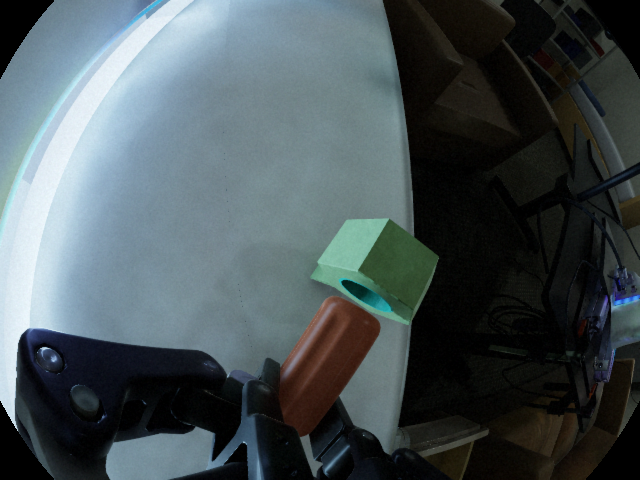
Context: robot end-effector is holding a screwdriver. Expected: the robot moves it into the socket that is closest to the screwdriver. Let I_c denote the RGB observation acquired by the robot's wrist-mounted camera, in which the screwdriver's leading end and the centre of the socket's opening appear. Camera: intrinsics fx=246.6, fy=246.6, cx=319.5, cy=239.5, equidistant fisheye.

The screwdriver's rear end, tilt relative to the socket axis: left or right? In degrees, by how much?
0.8° right
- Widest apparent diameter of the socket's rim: 57 px
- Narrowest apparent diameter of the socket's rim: 14 px

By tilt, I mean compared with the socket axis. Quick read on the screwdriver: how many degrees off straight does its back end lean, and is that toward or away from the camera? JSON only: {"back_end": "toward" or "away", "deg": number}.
{"back_end": "away", "deg": 4.4}

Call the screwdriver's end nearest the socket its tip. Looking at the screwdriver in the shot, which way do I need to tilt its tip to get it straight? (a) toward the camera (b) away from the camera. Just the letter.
b
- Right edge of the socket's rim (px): (389, 310)
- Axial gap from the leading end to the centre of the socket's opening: 11.6 mm
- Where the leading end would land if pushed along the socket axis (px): (369, 288)
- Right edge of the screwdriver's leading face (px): (381, 322)
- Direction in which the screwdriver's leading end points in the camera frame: [0.54, -0.80, 0.25]
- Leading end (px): (357, 308)

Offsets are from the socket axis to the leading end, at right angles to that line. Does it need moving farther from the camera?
Yes.

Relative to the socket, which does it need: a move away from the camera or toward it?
away
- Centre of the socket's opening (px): (365, 296)
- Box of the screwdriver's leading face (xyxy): [332, 293, 382, 322]
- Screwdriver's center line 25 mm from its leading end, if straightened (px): (327, 353)
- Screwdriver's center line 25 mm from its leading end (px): (328, 353)
